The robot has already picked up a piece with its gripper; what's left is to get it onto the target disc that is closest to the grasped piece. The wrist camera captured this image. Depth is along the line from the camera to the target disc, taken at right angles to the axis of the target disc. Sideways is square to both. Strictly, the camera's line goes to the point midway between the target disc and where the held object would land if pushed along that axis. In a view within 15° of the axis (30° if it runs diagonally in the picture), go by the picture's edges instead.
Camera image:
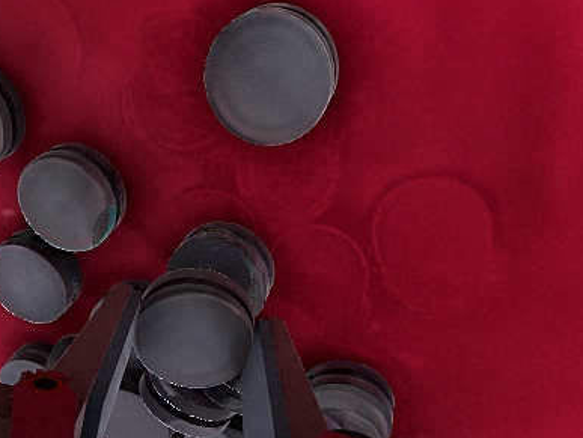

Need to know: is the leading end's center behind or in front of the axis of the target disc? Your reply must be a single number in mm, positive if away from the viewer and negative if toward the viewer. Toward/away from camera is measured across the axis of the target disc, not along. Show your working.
Leading end at (196, 315), target disc at (214, 285)
Gap along the axis ≈ 20.6 mm
Pushed straight on, it lands at (217, 280)
Its miss has a component of 6.0 px toward the viewer
Scale that way ≈ 2.59 px/mm
Offset = 6.0 / 2.59 = 2.3 mm
Final answer: -2.3
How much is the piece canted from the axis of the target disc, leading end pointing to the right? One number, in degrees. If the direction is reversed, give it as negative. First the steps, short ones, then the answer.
Leading end at (196, 315)
10 mm back along its center line: (192, 337)
If it were straight, that would be at (185, 335)
The difference has a component of 7.6 px to the right
At about 3.64 px/mm, that's 7.6 / 3.64 = 2.1 mm
Its back end leans asin(2.1 / 10) = 12° that way, so its leading end points to the left
Final answer: -12
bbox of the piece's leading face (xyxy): [140, 267, 254, 359]
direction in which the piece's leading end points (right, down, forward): [0.10, -0.59, 0.80]
